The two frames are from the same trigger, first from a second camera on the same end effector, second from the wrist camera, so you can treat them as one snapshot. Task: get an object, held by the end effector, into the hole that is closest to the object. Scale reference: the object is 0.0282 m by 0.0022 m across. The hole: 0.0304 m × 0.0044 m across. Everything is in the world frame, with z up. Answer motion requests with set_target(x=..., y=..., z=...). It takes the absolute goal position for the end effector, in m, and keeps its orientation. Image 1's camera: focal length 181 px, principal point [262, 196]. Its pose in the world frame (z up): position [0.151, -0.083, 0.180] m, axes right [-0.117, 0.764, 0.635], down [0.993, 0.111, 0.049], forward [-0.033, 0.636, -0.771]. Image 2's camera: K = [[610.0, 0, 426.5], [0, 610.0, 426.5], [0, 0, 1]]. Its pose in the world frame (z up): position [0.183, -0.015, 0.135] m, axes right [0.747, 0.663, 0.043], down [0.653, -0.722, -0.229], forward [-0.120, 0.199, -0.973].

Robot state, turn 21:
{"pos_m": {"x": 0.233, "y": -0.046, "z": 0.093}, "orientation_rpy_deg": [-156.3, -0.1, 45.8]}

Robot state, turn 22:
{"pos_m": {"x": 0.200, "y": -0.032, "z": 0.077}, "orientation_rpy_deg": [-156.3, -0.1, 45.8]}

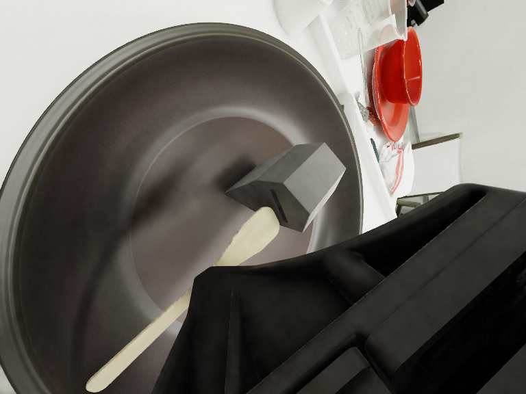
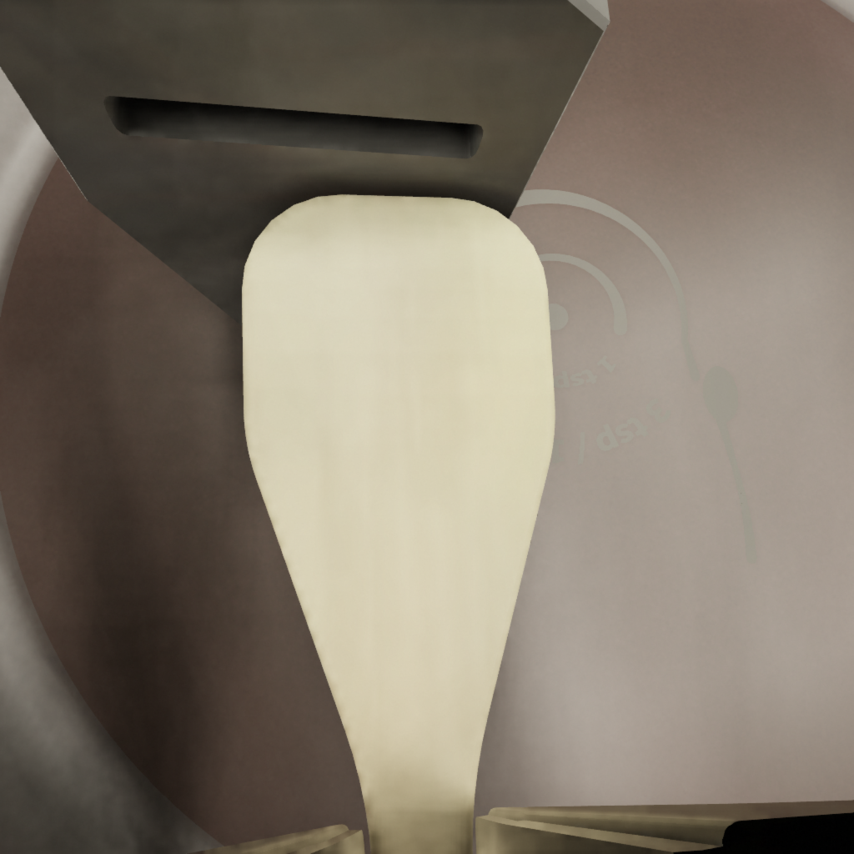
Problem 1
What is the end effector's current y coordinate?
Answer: -0.032
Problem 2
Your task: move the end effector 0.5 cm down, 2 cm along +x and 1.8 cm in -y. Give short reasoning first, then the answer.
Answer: Now at {"x": 0.200, "y": -0.032, "z": 0.077}
Move by {"x": 0.020, "y": -0.018, "z": -0.005}
x: 0.200 + 0.020 = 0.220
y: -0.032 - 0.018 = -0.050
z: 0.077 - 0.005 = 0.072
=> set_target(x=0.220, y=-0.050, z=0.072)
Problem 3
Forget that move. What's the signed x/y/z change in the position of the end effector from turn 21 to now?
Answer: {"x": -0.033, "y": 0.014, "z": -0.016}
